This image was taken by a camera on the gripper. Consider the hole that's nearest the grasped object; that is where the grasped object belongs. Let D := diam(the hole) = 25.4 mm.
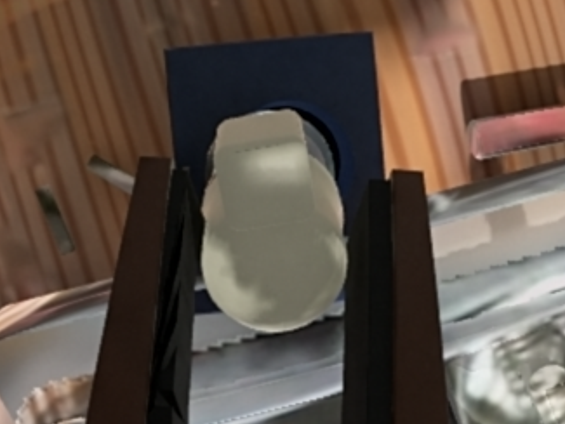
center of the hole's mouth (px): (289, 165)
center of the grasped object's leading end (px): (269, 172)
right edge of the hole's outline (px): (354, 166)
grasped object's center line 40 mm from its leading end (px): (275, 277)
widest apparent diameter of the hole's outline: 130 px
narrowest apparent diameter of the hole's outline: 129 px
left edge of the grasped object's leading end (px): (205, 172)
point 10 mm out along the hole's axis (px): (292, 167)
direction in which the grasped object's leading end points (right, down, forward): [0.01, -0.45, 0.89]
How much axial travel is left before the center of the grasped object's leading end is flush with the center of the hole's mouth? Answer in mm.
Hard to tell when looking along the axis: probably 0 to 10 mm. A look from the side would help.
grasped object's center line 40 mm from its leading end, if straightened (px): (277, 184)
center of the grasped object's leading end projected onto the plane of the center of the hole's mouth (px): (268, 171)
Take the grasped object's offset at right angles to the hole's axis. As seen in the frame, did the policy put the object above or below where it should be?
Below
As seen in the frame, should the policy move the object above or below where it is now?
Above
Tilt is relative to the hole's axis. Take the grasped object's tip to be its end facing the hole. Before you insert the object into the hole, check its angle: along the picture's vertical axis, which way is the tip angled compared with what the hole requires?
Up
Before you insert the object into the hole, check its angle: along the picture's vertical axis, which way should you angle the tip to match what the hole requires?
Down
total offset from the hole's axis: 4.2 mm
